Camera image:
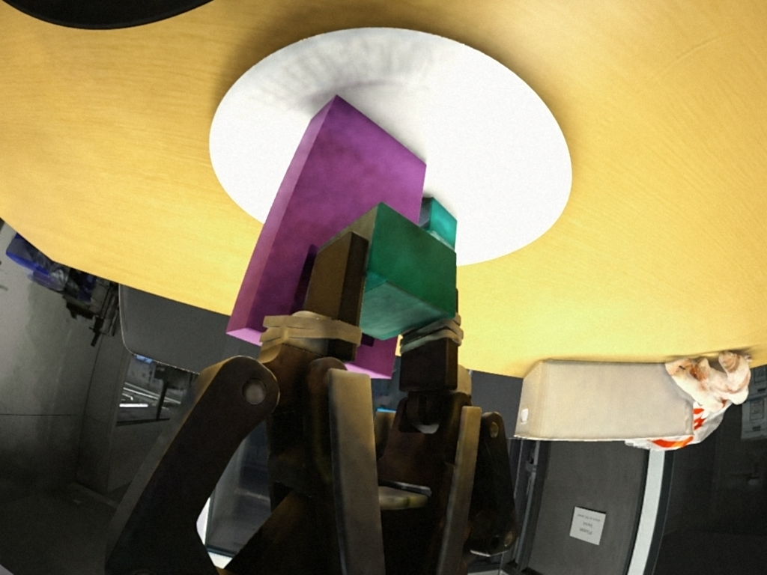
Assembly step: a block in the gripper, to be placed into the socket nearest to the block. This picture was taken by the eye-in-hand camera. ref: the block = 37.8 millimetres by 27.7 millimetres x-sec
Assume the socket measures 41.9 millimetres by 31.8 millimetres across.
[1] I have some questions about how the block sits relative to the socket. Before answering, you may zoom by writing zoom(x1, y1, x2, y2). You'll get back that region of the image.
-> zoom(230, 180, 460, 410)
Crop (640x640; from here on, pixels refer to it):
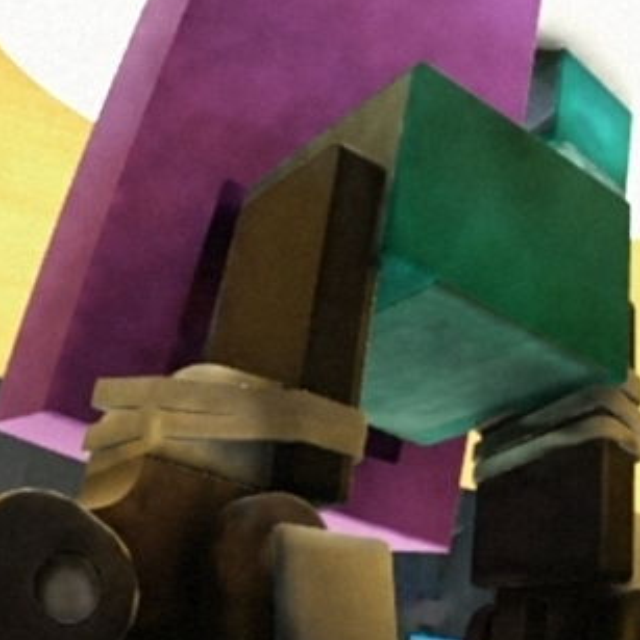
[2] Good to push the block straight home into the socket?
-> Not yet. Swing the block's back end 7° down in the image, pivoting on its leading end. Then guide it straight in.
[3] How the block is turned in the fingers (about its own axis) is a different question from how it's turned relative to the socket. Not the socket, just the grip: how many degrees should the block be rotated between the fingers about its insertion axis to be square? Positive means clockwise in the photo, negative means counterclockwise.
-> -3°
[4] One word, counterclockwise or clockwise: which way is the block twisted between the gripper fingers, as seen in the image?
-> clockwise
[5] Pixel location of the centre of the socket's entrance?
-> (312, 329)
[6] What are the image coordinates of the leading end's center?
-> (335, 322)
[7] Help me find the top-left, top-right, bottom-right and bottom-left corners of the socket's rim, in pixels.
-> (223, 175), (434, 287), (397, 471), (162, 380)
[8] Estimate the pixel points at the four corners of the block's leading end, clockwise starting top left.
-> (244, 185), (444, 290), (423, 453), (199, 360)
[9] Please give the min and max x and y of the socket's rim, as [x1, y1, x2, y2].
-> [162, 175, 434, 471]
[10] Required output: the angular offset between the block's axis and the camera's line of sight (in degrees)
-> 40
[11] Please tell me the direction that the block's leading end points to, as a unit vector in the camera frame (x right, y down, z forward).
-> [-0.64, 0.30, 0.71]
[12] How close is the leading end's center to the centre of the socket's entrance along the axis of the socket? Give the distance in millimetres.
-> 6.2 mm
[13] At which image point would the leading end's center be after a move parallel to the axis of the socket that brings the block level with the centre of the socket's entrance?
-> (310, 328)
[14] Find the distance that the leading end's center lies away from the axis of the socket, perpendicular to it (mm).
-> 0.4
